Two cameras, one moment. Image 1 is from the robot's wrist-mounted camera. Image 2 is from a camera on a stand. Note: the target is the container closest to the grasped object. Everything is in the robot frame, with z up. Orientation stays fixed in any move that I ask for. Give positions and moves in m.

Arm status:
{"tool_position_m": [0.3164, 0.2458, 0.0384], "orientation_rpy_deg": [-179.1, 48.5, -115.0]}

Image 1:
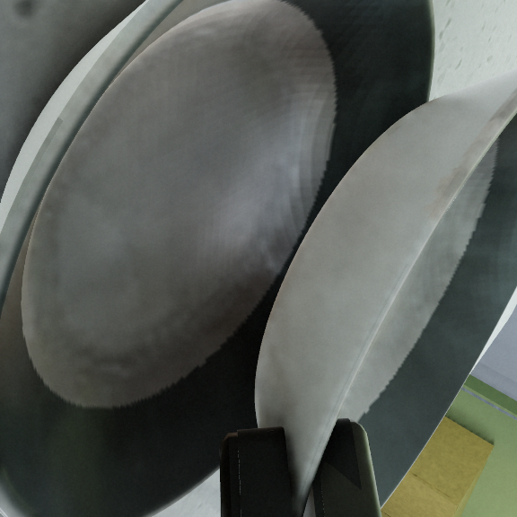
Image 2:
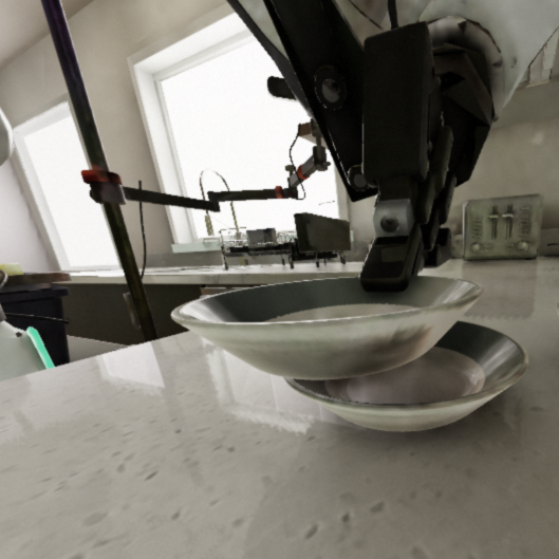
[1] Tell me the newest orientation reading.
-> [-179.1, 48.5, -115.0]
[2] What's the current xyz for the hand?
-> [0.3164, 0.2458, 0.0384]
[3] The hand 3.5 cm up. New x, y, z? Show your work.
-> Now at [0.3164, 0.2458, 0.0384]
Move by [0.0000, 0.0000, 0.0350]
x: 0.3164 + 0.0000 = 0.3164
y: 0.2458 + 0.0000 = 0.2458
z: 0.0384 + 0.0350 = 0.0734
Answer: [0.3164, 0.2458, 0.0734]
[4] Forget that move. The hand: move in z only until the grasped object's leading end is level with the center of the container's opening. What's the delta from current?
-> [0.0000, 0.0000, -0.0049]
